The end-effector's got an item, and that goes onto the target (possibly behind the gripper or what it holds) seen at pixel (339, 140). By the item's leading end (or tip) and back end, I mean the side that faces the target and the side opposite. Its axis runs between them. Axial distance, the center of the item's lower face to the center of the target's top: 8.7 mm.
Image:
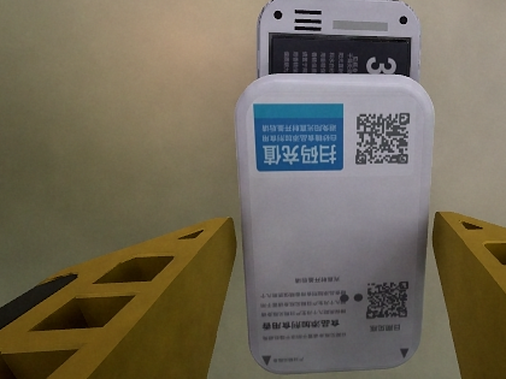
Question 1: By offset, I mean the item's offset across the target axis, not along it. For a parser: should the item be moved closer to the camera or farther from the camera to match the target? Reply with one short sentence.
It should be moved closer to the camera.
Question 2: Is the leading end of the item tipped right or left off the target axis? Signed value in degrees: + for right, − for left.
2
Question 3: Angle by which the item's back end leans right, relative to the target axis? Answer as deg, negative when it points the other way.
-2
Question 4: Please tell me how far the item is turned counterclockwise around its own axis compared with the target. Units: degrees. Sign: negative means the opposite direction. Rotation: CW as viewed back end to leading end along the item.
1
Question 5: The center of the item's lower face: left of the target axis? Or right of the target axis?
Left
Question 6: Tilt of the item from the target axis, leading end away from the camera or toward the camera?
Toward
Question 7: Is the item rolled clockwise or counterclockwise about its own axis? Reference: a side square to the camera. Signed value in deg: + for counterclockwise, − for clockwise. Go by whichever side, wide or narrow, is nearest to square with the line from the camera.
1
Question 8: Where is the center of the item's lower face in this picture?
(336, 230)
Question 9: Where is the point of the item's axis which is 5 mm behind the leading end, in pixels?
(336, 241)
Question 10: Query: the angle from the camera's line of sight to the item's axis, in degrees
36 deg
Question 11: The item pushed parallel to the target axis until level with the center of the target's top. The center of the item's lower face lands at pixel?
(336, 216)
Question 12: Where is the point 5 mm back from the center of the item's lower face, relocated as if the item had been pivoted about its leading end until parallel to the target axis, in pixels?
(337, 240)
